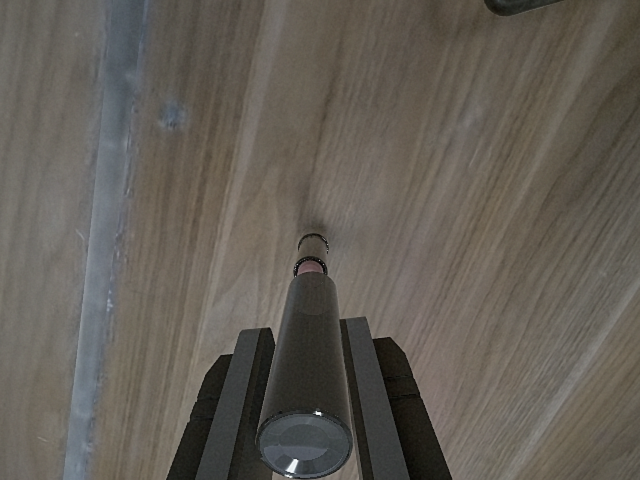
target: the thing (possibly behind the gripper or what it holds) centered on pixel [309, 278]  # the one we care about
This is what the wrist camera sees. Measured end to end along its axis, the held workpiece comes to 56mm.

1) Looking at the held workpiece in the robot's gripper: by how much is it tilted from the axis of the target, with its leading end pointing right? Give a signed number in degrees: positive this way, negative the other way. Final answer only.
-0.8

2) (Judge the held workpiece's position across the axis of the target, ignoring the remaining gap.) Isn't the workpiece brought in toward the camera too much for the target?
Yes

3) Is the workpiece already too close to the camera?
Yes

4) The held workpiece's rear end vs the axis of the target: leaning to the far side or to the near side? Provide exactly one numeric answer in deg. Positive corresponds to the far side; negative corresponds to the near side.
+4.1

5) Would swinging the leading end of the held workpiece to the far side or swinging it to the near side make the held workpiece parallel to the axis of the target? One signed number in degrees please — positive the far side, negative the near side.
+4.1

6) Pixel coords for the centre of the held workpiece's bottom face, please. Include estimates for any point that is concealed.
(312, 294)

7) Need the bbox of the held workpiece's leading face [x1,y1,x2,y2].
[287, 271, 337, 315]

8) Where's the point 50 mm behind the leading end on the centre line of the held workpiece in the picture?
(306, 416)

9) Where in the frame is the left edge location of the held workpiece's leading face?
(287, 291)

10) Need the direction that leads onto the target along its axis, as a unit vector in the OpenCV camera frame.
[0.01, -0.25, 0.97]

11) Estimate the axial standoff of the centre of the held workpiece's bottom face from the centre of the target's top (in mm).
19.4 mm

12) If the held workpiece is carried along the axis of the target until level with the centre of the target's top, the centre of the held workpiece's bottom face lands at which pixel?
(314, 274)

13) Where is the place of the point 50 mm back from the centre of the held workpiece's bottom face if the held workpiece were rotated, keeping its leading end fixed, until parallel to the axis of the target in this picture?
(304, 402)

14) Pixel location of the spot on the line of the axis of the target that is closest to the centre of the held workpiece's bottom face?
(307, 298)
